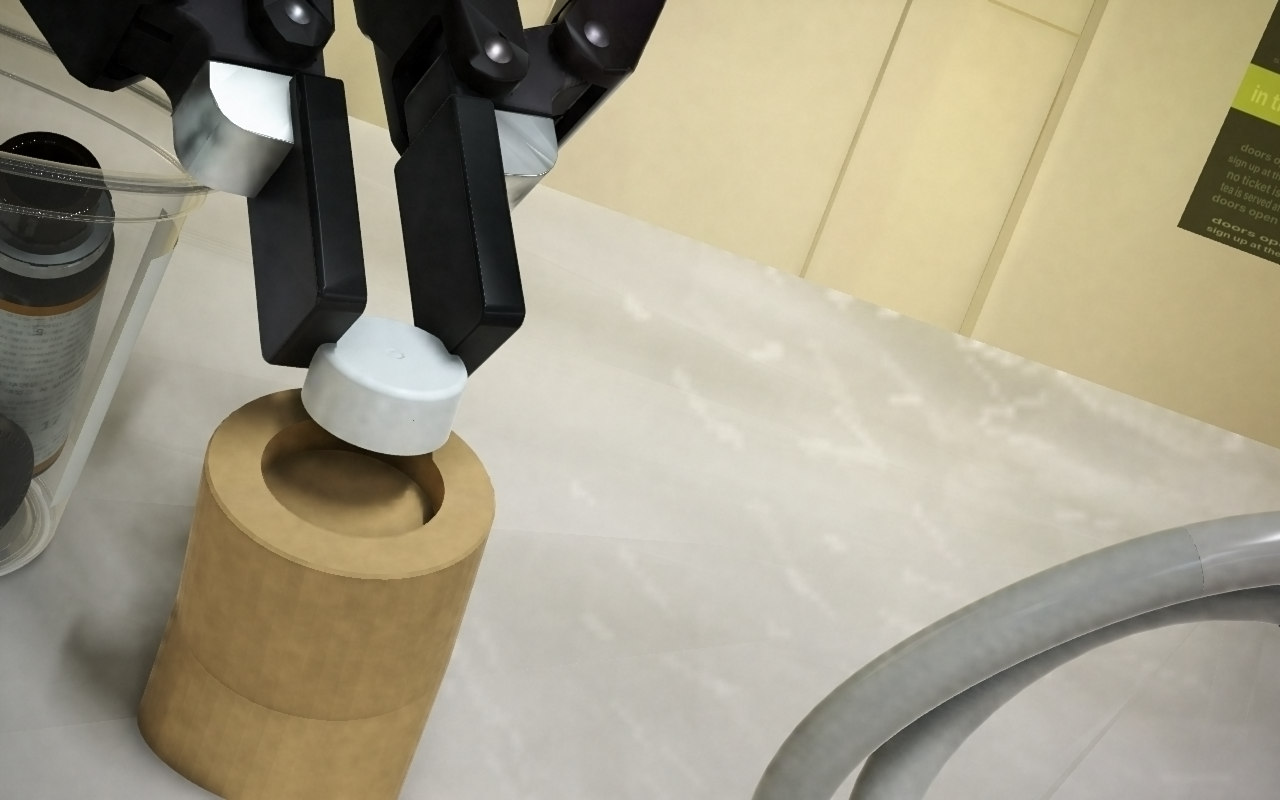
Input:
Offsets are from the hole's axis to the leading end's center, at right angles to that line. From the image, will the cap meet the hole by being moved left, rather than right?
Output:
Yes
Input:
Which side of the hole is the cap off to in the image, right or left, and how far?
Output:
Right, 1 mm
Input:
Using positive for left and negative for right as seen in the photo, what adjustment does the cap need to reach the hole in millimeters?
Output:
+1 mm
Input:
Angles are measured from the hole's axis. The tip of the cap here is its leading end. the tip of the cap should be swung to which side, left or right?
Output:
right
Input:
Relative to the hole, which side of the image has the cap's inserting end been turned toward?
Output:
Left
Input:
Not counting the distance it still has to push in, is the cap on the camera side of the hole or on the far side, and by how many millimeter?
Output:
On the far side, 8 mm.
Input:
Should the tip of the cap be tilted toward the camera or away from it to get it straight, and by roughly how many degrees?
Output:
Away from the camera, 7°
